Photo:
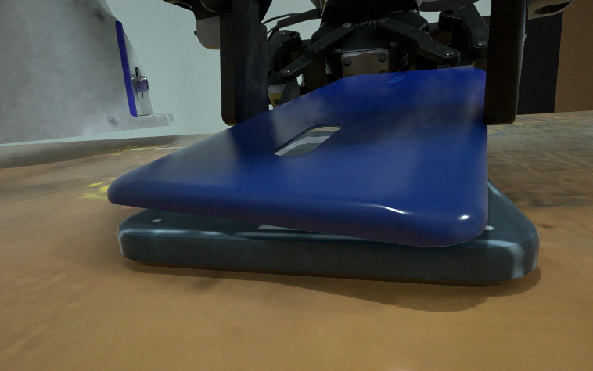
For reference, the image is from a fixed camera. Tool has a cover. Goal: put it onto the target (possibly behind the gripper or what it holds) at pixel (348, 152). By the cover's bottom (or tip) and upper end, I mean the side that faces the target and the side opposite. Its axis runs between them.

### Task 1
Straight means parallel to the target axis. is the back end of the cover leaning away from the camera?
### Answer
no

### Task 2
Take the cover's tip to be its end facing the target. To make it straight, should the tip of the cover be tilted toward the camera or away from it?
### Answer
The tip should be tilted 8° toward the camera.

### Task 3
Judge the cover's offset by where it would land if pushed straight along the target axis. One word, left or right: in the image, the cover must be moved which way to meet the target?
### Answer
left

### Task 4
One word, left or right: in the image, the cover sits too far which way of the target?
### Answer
right

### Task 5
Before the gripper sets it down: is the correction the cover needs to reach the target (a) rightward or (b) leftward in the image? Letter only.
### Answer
b
